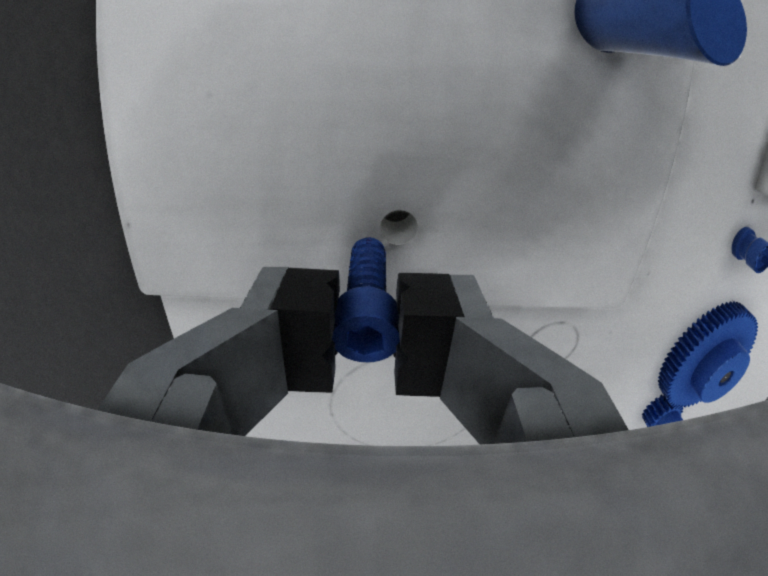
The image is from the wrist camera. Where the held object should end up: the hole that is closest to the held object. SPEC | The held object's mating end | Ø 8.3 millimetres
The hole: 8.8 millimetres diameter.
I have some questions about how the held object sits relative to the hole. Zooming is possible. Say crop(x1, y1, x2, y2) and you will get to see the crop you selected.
crop(300, 190, 470, 360)
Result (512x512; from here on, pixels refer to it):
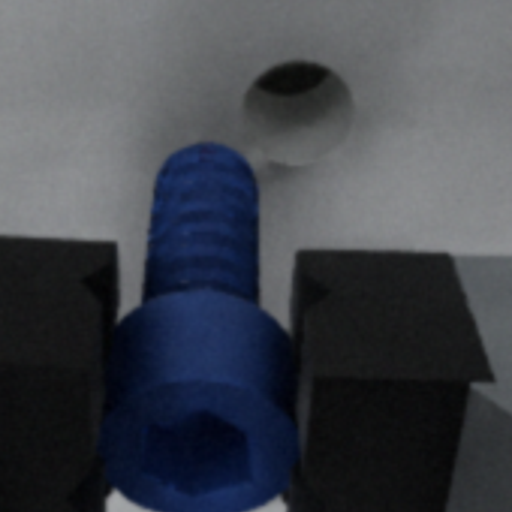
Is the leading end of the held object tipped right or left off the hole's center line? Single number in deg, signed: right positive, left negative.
2
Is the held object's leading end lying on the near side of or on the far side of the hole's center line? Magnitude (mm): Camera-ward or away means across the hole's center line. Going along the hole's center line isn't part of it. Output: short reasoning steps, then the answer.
Leading end at [207, 186], hole at [298, 114]
Gap along the axis ≈ 3.5 mm
Pushed straight in, it lands at [207, 166]
Its miss has a component of 44.4 px to the far side
Scale that way ≈ 11.14 px/mm
Offset = 44.4 / 11.14 = 4.0 mm
Final answer: Far side, 4.0 mm
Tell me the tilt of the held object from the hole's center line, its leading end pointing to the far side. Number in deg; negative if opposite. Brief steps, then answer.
Leading end at [207, 186]
20 mm back along its center line: [202, 358]
If it were straight, that would be at [207, 331]
The difference has a component of 26.9 px to the far side
At about 12.54 px/mm, that's 26.9 / 12.54 = 2.1 mm
Its tail end leans asin(2.1 / 20) = 6° that way, so its leading end points to the near side
Final answer: -6
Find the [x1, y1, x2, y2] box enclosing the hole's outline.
[243, 63, 353, 164]
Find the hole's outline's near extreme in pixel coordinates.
[295, 62]
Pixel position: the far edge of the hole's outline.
[301, 164]
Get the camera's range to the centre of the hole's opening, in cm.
9.3 cm
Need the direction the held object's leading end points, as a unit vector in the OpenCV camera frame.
[-0.01, -0.64, 0.77]
